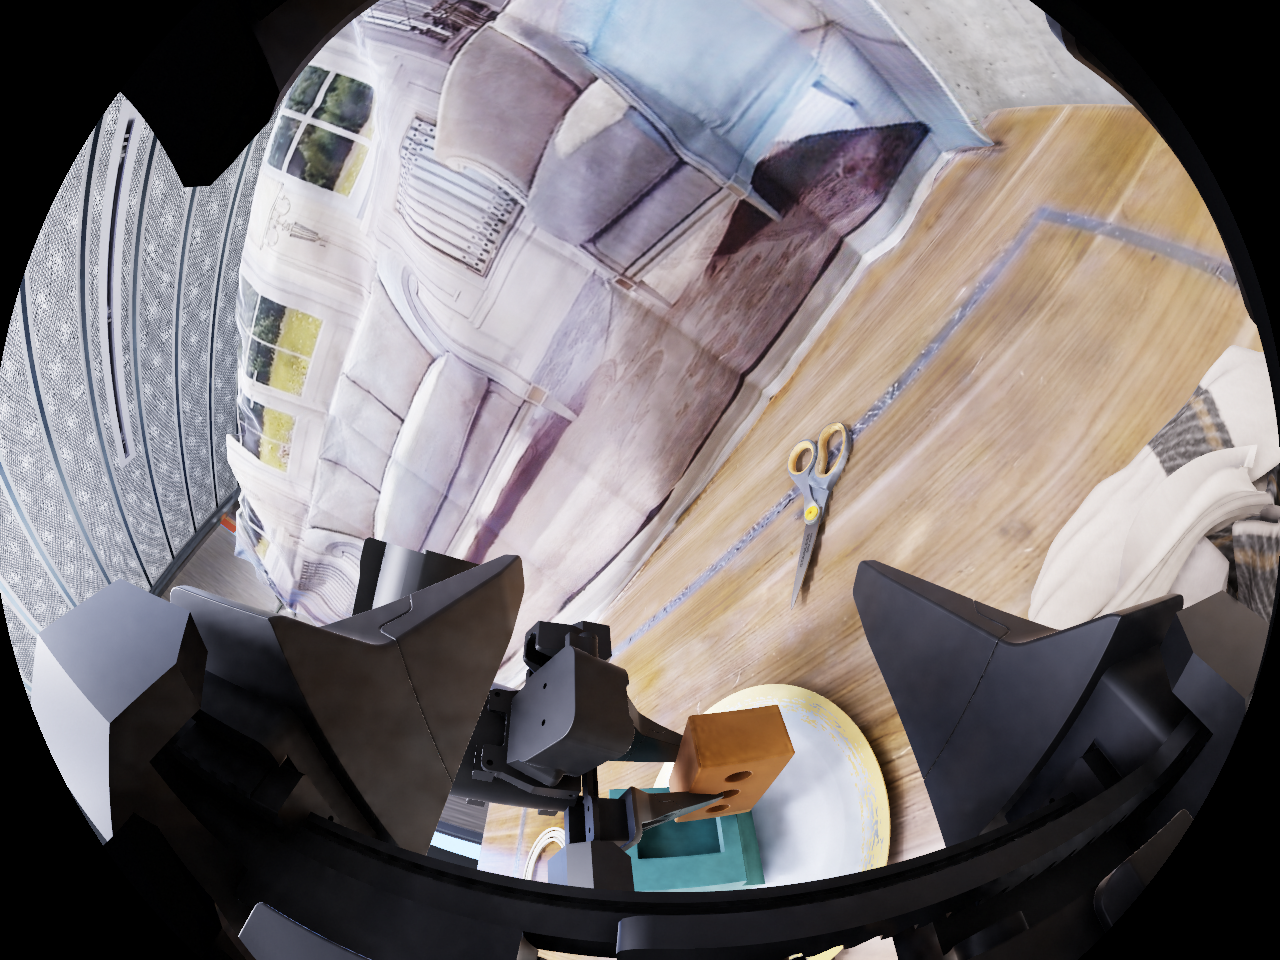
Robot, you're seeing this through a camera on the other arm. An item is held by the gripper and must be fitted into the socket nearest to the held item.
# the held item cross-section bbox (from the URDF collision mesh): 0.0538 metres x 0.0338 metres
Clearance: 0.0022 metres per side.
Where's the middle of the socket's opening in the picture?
(679, 831)
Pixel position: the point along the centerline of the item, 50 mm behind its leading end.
(723, 770)
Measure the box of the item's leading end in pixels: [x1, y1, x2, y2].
[668, 772, 749, 823]
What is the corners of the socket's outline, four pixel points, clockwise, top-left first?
(635, 810), (717, 804), (725, 851), (637, 859)
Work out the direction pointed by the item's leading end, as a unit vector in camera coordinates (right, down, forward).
[-0.07, 0.87, 0.49]
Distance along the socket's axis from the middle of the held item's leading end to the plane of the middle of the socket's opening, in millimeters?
Unclear at this size: probably 0 to 19 mm. A closer look would settle it.
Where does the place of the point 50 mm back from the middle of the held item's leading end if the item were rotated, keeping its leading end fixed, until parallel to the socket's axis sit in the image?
(717, 770)
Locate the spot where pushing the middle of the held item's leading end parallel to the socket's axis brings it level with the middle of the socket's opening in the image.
(708, 799)
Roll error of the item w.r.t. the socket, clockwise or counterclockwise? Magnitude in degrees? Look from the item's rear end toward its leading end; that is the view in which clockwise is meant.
Counterclockwise, 4°
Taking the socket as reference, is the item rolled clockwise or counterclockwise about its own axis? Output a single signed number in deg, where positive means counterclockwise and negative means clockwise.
4
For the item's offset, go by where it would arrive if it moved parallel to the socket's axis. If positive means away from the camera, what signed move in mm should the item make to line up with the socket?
-30.5 mm
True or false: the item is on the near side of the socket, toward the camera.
False
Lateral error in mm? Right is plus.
12.5 mm
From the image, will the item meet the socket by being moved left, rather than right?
Yes
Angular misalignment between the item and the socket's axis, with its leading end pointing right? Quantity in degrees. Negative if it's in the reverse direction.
-4
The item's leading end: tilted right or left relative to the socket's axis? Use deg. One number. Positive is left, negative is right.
4
